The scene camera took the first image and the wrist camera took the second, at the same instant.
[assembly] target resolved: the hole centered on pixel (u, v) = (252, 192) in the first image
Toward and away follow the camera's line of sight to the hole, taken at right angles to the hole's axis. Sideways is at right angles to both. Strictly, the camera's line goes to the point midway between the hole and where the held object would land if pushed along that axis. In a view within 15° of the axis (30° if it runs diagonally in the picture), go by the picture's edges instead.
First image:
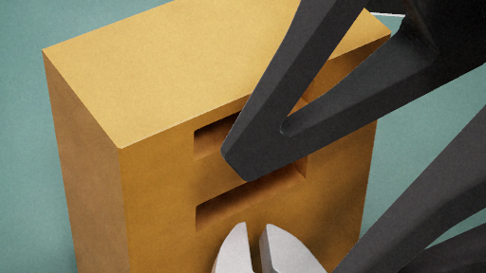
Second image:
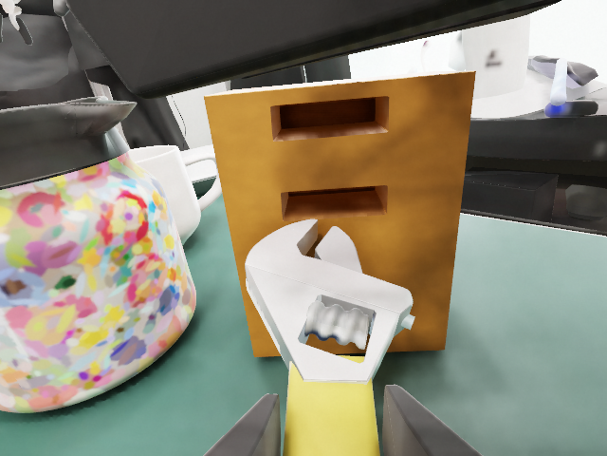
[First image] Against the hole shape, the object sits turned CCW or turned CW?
CW

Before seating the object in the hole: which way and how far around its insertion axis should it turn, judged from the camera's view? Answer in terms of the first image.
counterclockwise 6°

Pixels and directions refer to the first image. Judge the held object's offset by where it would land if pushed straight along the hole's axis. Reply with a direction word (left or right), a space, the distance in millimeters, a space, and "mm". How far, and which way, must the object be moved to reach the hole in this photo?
right 12.3 mm

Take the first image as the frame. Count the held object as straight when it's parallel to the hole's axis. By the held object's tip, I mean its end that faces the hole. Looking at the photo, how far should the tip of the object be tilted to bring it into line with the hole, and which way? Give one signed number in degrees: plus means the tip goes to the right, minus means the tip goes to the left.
-7°

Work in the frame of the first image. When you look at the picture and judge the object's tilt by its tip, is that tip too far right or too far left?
The tip is too far right.

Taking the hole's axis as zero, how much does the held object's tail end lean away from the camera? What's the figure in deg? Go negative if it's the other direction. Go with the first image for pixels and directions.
11

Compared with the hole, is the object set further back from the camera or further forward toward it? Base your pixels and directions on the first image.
Further back
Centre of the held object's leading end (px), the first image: [233, 231]
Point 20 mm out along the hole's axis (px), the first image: [288, 235]
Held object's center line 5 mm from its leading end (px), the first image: [241, 244]
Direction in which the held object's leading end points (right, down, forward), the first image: [-0.51, -0.75, 0.42]
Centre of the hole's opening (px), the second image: [333, 203]
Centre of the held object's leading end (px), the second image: [309, 228]
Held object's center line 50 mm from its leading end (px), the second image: [305, 340]
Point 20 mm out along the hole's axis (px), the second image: [336, 224]
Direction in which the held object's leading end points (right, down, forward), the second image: [0.04, -0.61, 0.79]
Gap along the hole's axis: 4.7 mm
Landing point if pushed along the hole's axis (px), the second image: [310, 223]
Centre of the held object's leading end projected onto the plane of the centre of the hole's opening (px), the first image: [225, 221]
